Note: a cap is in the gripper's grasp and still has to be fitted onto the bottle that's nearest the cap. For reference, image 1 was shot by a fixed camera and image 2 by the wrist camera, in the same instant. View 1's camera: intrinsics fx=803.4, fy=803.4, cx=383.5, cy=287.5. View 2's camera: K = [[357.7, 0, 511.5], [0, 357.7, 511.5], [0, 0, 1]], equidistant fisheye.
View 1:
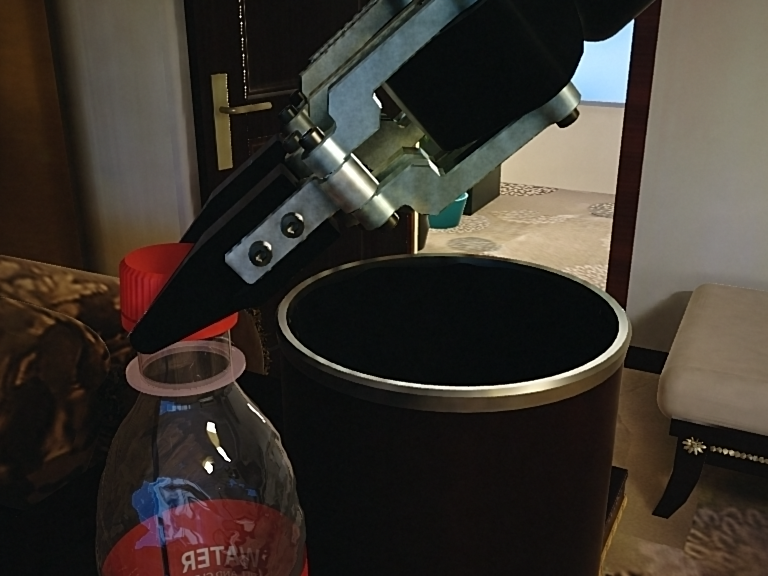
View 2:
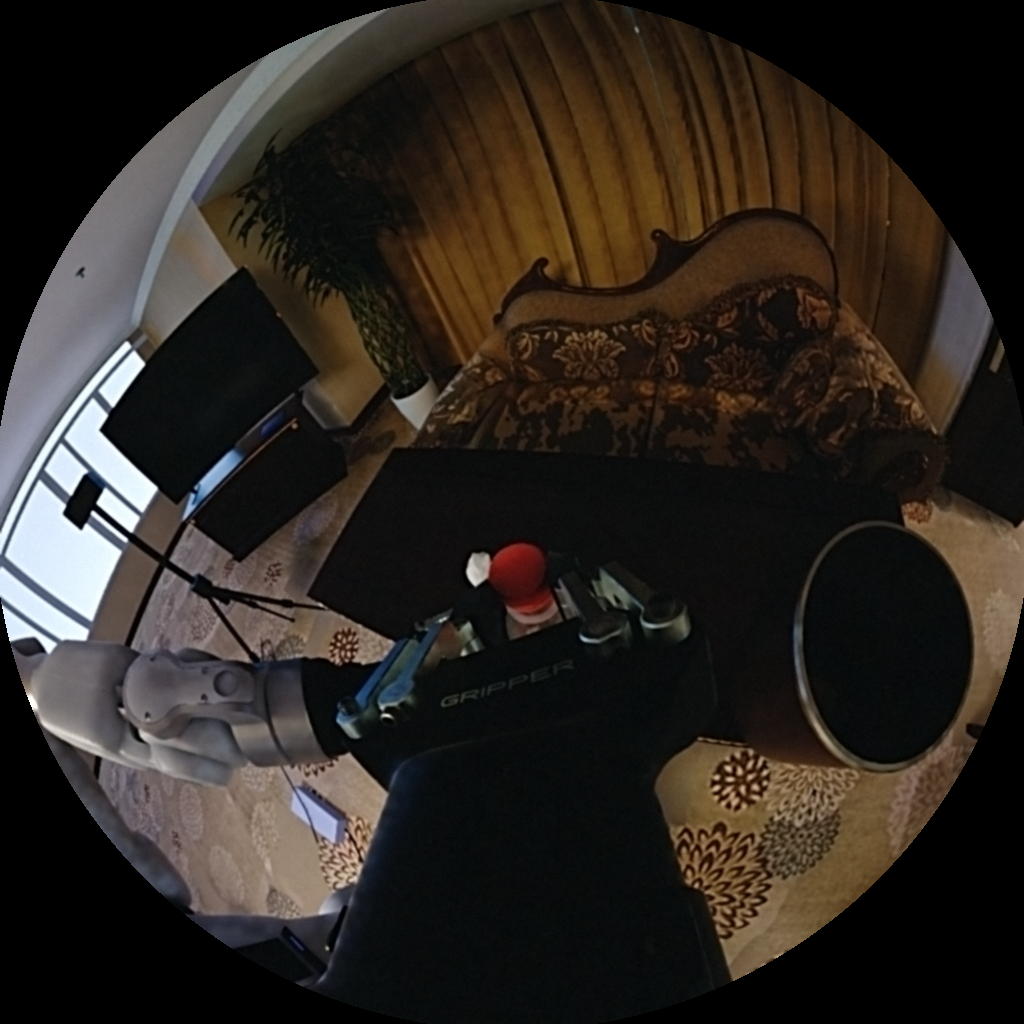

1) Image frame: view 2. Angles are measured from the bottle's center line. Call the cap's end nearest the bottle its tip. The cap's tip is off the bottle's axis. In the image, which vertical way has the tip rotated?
Up
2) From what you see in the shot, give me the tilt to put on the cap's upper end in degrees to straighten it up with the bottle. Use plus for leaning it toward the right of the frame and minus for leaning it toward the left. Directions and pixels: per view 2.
-2°
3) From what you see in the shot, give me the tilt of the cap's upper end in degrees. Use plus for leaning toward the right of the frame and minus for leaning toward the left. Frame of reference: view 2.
2°
